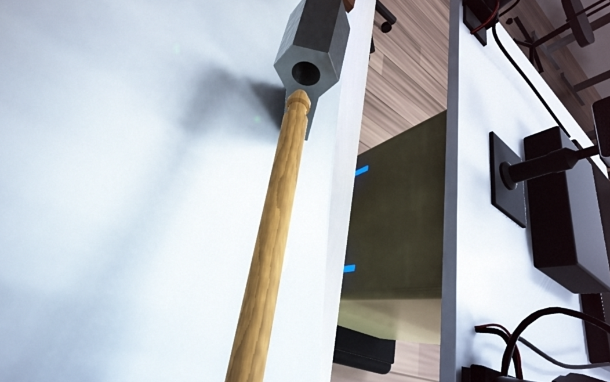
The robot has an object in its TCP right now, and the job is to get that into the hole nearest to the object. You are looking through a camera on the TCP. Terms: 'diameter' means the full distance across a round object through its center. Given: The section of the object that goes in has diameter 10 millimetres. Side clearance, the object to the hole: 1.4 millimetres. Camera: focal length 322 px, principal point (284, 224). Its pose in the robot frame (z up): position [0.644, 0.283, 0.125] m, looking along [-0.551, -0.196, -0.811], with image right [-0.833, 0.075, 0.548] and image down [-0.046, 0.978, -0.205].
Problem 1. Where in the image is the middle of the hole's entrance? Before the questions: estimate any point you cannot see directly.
(305, 74)

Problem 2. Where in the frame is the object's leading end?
(300, 94)

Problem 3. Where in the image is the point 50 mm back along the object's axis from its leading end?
(281, 191)

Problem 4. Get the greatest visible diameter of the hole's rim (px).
29 px

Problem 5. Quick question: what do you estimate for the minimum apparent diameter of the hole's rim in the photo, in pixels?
24 px

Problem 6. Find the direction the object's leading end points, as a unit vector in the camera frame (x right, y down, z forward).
[0.16, -0.87, 0.47]

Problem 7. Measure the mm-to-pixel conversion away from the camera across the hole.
1.9

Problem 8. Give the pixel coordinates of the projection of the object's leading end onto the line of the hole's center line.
(300, 92)

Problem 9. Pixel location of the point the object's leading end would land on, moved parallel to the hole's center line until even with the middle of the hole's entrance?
(305, 76)

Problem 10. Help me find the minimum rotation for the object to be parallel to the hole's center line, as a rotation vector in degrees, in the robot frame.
[-6, 2, 0]

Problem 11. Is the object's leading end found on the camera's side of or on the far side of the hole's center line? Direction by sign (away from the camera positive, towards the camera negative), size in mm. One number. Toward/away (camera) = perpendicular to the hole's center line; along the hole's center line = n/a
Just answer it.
1.1

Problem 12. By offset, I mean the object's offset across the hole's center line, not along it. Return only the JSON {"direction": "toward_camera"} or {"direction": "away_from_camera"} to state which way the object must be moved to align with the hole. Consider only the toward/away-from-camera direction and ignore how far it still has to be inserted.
{"direction": "toward_camera"}

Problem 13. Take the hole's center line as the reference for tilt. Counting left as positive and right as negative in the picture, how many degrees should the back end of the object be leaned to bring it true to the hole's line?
3°

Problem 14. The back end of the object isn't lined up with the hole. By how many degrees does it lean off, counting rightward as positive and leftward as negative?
+3°

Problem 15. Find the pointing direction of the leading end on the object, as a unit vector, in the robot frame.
[-0.35, -0.93, -0.12]

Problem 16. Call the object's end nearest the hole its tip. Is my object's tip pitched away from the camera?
Yes.

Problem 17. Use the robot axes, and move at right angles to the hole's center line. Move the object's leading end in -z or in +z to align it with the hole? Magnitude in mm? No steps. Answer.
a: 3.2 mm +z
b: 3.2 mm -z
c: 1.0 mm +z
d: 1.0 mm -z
c
